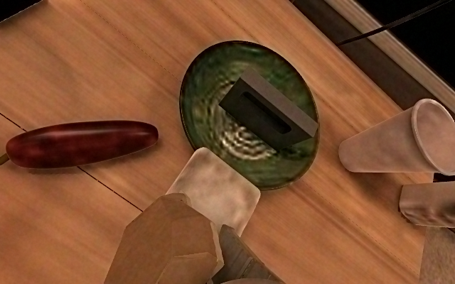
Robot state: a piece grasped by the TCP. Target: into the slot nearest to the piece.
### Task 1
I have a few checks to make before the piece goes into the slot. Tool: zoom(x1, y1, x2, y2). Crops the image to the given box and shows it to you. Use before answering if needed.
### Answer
zoom(160, 0, 390, 230)
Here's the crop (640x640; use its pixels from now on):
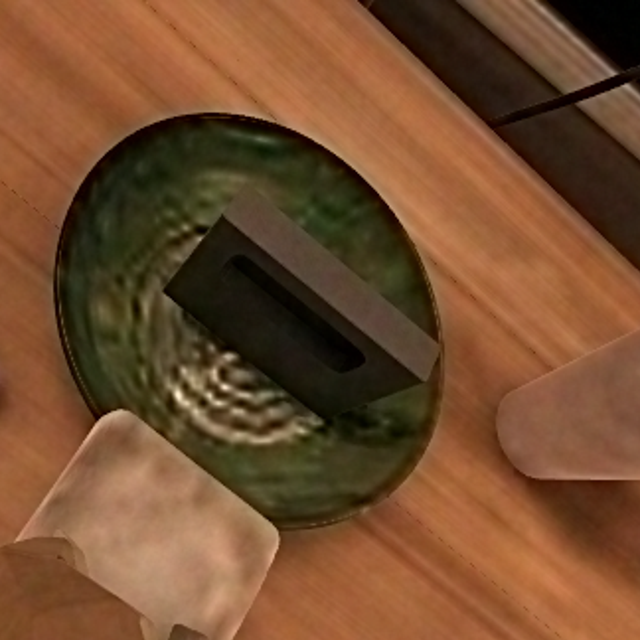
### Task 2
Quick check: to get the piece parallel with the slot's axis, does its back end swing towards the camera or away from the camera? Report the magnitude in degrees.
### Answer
1 deg towards
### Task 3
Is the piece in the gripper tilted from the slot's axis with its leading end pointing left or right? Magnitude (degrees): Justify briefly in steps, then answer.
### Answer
Leading end at (197, 471)
30 mm back along its center line: (149, 551)
If it were straight, that would be at (149, 551)
The difference has a component of 0.2 px left
At about 3.29 px/mm, that's 0.2 / 3.29 = 0.1 mm
Its back end leans asin(0.1 / 30) = 0° that way
So: 0 deg
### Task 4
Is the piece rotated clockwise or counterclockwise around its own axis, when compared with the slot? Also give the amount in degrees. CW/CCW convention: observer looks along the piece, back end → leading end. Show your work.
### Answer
Across its leading end, its midline runs from (117, 408) to (271, 529)
Matched to the slot, that would run from (114, 410) to (276, 529)
So it's rolled about 5° clockwise
So: 5 deg clockwise
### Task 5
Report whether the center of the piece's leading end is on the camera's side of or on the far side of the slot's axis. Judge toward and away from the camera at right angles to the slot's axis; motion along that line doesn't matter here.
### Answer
camera's side
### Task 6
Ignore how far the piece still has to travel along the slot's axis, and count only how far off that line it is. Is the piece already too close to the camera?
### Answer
Yes
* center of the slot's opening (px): (291, 316)
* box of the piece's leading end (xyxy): [114, 406, 276, 529]
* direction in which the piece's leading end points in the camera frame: [0.50, -0.76, 0.40]
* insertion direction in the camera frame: [0.50, -0.76, 0.41]
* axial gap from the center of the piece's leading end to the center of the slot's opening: 91.2 mm
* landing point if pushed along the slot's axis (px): (312, 281)
